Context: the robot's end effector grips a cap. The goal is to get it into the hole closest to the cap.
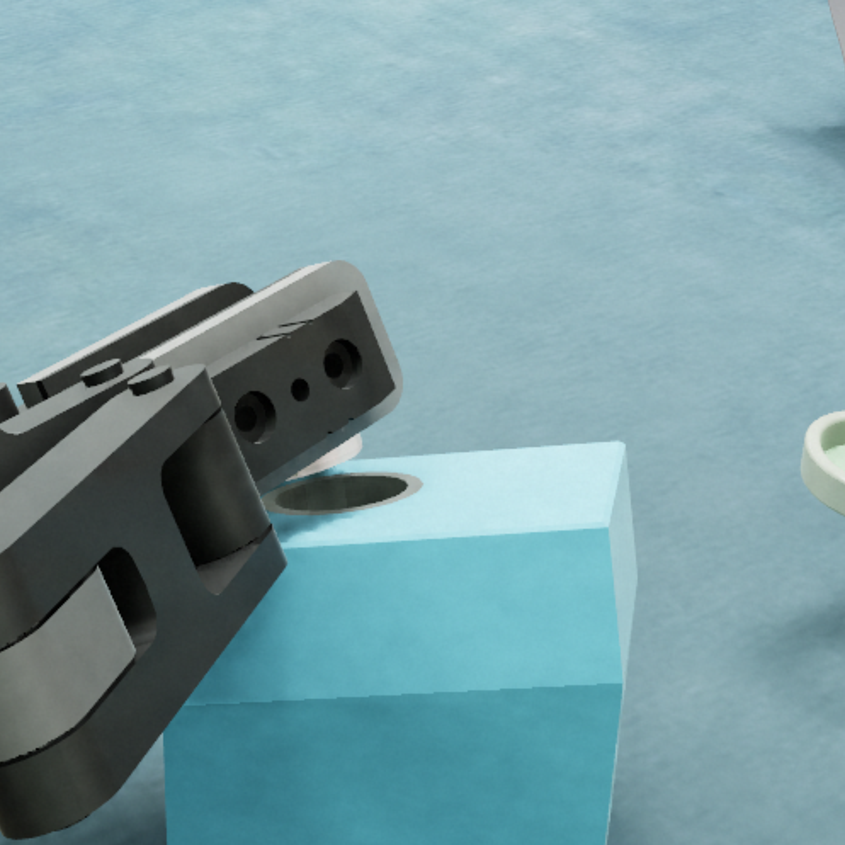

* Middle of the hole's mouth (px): x=341, y=492
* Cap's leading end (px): x=303, y=467
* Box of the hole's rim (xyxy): [274, 475, 407, 511]
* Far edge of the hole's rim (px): x=338, y=477
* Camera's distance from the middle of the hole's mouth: 26.4 cm
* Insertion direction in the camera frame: [0.11, 0.98, 0.18]
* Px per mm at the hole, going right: 7.4
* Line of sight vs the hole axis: 76°
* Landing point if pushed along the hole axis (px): x=306, y=486
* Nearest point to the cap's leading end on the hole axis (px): x=338, y=472

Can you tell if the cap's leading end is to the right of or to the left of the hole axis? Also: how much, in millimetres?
Left, 5 mm

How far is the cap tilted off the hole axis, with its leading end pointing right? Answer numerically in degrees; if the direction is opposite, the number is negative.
9

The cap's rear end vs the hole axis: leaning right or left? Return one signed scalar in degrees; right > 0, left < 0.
-9

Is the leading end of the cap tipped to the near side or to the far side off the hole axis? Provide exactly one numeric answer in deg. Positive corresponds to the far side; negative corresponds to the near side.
-3

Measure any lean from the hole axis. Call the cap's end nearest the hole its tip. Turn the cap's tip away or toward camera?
away

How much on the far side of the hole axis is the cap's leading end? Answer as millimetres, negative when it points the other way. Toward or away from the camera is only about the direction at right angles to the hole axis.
6

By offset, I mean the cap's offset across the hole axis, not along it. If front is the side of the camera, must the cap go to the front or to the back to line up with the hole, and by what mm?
To the front, 6 mm.
